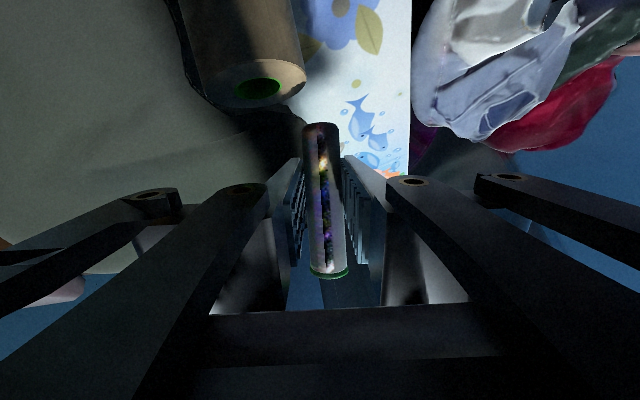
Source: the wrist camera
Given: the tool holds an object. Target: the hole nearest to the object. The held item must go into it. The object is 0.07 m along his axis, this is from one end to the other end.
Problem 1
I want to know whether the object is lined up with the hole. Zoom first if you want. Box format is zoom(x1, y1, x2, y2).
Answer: zoom(140, 0, 470, 330)
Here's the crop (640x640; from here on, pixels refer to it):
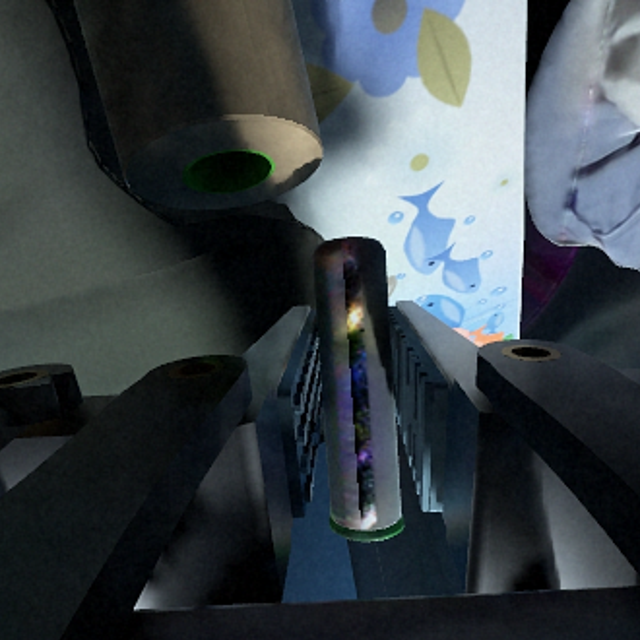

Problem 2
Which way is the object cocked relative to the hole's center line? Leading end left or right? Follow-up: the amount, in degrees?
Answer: 10° right

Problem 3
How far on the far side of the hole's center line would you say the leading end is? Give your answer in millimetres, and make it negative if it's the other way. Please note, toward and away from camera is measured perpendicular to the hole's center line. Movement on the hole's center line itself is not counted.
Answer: 3.2

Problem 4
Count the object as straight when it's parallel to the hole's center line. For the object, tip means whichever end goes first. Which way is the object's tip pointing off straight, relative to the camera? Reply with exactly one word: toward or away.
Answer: away

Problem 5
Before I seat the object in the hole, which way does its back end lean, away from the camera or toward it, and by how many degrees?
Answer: Toward the camera, by 3 degrees.
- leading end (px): (348, 247)
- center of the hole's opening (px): (230, 173)
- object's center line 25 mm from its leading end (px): (353, 350)
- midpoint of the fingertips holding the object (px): (355, 348)
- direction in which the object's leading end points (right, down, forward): [-0.05, -1.00, -0.07]
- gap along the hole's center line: 20.4 mm
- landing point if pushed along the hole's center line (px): (329, 159)
